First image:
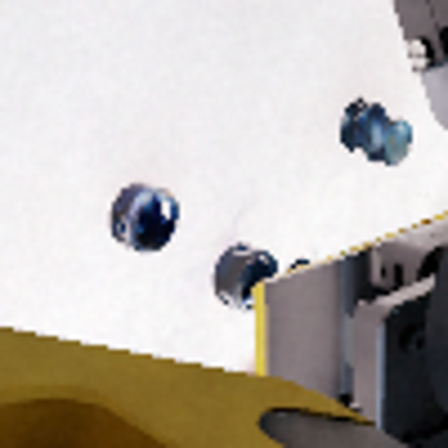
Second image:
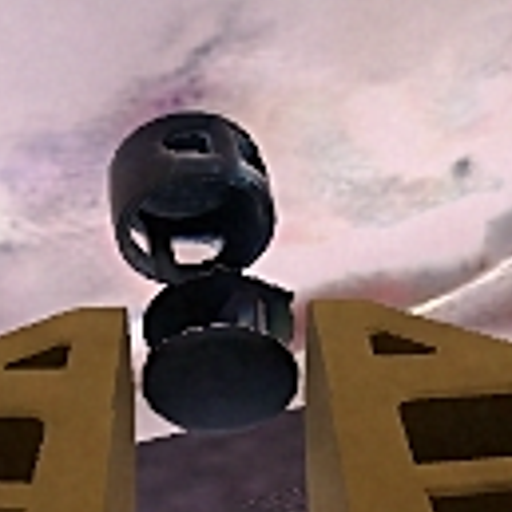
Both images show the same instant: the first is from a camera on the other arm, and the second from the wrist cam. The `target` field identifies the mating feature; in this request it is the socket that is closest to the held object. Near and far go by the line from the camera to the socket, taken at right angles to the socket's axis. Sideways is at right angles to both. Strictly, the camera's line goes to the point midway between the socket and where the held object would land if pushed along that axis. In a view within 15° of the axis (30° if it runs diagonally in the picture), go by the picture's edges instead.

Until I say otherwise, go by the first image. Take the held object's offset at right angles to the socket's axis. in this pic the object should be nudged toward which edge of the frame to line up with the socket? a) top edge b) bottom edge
b

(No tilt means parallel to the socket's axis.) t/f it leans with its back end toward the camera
true

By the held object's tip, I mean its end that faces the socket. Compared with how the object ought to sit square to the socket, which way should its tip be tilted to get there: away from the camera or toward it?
Toward it

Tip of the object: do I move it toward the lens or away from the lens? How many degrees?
Toward the lens, 7°

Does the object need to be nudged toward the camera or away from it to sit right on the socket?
Away from it
